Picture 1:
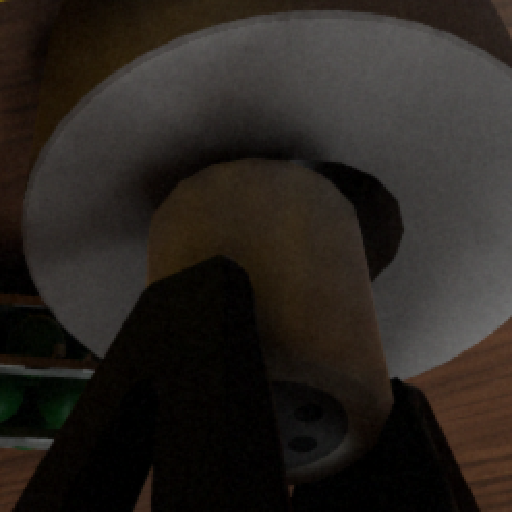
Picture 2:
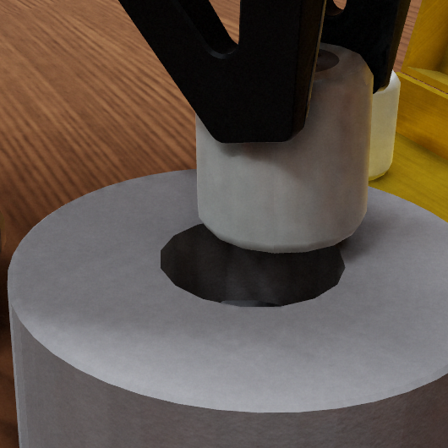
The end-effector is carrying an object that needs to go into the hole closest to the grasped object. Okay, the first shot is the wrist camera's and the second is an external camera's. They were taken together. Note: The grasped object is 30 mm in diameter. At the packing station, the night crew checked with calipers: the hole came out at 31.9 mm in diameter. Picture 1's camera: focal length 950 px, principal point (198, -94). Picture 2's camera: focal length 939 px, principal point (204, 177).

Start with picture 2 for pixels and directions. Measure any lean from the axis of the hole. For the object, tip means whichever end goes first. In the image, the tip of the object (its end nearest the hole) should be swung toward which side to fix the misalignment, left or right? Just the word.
left
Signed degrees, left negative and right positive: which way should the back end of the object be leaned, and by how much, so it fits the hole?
+2°
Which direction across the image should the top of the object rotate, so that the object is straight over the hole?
Right
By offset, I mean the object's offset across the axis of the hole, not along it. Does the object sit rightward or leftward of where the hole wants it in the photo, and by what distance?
Rightward, 4.8 mm
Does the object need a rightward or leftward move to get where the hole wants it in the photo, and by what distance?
Leftward, 4.8 mm
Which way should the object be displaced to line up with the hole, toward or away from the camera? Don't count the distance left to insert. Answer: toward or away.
toward
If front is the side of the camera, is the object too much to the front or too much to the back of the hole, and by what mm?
Too much to the back, 9.1 mm.
